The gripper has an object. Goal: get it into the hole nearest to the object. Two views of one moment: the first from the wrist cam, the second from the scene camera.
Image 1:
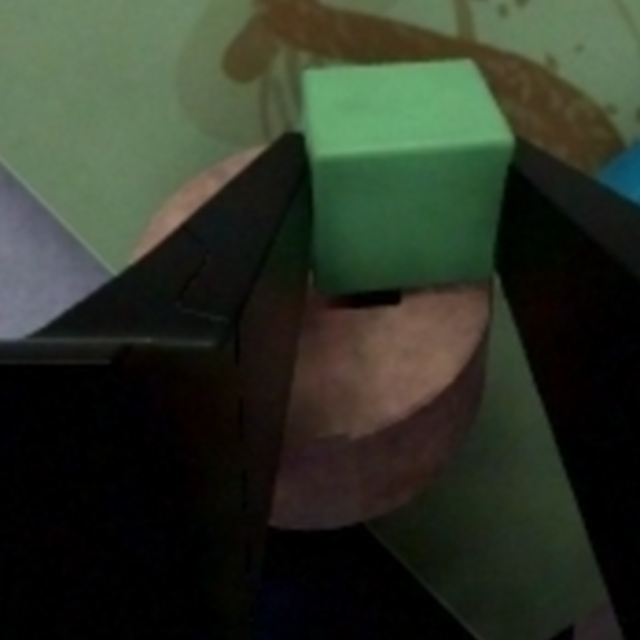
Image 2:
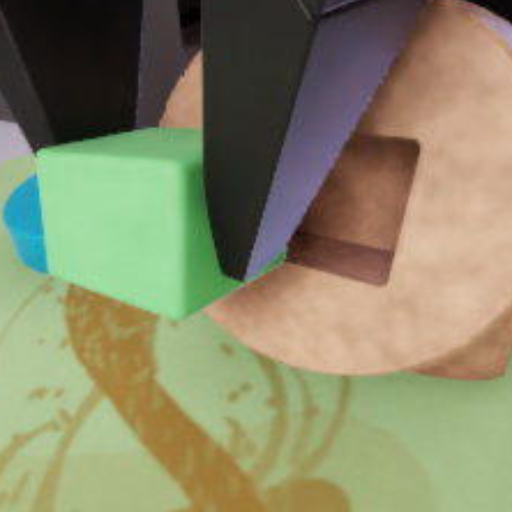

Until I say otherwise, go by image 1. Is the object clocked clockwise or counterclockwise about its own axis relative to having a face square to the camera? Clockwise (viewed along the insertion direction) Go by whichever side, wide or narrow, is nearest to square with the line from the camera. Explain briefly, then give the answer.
Across its leading end, its midline runs from (308, 246) to (476, 232)
Square to the camera, that would run from (308, 231) to (479, 247)
So it's rolled about 13° counterclockwise
So: Counterclockwise
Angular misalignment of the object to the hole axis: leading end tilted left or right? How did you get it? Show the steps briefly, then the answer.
Leading end at (393, 239)
20 mm back along its center line: (399, 139)
If it were straight, that would be at (391, 141)
The difference has a component of 7.9 px right
At about 6.93 px/mm, that's 7.9 / 6.93 = 1.1 mm
Its tail end leans asin(1.1 / 20) = 3° that way, so its leading end points left
So: Left
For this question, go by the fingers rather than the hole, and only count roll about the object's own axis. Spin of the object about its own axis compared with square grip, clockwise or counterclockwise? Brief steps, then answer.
Across its leading end, its midline runs from (308, 246) to (476, 232)
Square in the fingers, that would run from (307, 239) to (478, 238)
So it's rolled about 6° counterclockwise
So: Counterclockwise
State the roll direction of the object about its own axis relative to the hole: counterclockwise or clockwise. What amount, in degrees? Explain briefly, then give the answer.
Across its leading end, its midline runs from (308, 246) to (476, 232)
Matched to the hole, that would run from (307, 241) to (477, 236)
So it's rolled about 4° counterclockwise
So: Counterclockwise, 4°
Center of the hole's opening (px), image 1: (308, 255)
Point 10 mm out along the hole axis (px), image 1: (303, 209)
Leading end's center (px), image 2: (215, 190)
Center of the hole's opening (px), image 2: (301, 199)
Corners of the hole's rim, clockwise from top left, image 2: (226, 121), (423, 139), (386, 288), (214, 242)
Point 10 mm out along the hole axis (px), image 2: (270, 214)
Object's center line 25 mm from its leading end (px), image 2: (109, 226)
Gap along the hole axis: 1.7 mm
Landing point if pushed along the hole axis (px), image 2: (221, 188)
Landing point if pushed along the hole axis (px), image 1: (393, 246)
